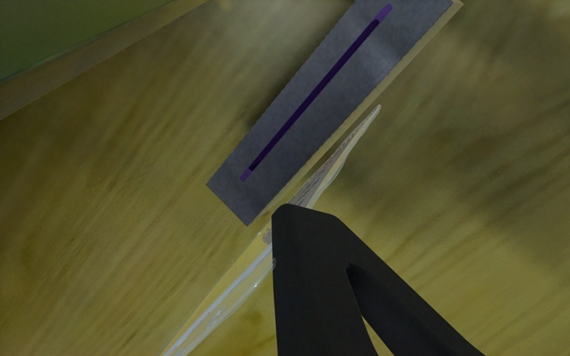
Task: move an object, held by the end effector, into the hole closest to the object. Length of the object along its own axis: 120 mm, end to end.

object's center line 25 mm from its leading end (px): x=294, y=200
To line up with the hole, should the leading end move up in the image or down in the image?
up
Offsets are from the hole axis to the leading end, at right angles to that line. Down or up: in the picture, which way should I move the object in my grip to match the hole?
up
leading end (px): x=314, y=175
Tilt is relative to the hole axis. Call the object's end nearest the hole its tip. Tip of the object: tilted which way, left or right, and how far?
4° to the left
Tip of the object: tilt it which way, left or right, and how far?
4° to the right
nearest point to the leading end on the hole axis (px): x=304, y=103
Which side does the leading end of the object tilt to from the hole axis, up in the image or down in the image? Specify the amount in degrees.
4 deg up
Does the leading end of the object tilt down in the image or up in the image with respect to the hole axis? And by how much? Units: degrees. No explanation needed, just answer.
4 deg up
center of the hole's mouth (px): x=308, y=101
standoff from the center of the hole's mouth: 5 mm
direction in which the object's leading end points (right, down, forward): [0.31, -0.34, 0.89]
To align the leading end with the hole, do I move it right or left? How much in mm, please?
4 mm left
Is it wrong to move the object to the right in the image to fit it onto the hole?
Yes
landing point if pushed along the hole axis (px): x=318, y=172
